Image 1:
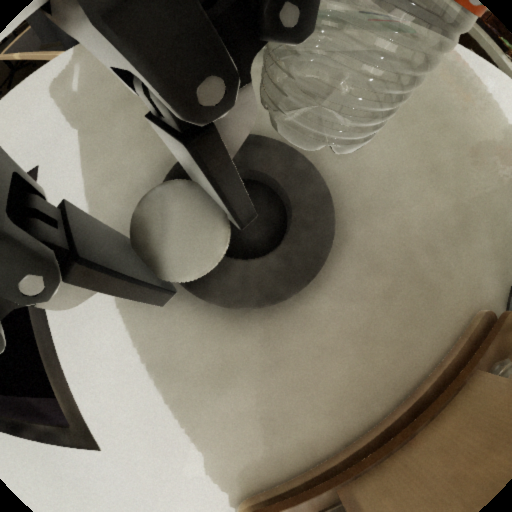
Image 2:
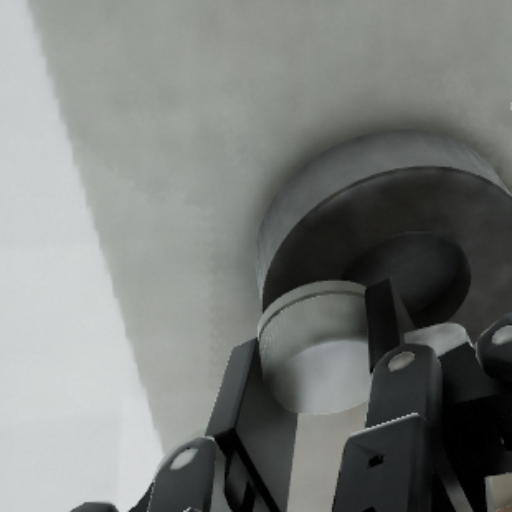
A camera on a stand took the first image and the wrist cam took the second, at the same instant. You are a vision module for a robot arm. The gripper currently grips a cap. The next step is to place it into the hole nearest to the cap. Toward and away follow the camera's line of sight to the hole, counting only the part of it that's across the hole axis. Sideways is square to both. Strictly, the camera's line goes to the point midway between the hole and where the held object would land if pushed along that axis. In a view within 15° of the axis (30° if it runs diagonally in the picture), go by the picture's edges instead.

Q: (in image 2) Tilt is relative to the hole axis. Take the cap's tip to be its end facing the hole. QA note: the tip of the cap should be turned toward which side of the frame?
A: Left
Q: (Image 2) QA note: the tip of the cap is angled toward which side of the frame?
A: Right
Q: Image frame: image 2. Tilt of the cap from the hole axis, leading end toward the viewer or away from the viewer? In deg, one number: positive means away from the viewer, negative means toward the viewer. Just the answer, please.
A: -8.7
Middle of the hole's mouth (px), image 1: [244, 211]
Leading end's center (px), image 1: [186, 232]
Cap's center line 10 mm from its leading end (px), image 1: [179, 230]
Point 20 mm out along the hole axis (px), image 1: [246, 190]
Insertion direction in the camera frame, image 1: [-0.07, 0.11, 0.99]
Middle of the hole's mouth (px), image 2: [404, 289]
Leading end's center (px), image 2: [322, 323]
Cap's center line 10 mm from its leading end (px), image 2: [328, 359]
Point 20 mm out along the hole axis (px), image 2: [428, 347]
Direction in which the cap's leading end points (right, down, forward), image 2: [-0.21, -0.58, 0.79]
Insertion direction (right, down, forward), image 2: [-0.24, -0.44, 0.87]
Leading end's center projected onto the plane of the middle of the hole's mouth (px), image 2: [318, 307]
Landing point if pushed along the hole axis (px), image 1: [189, 235]
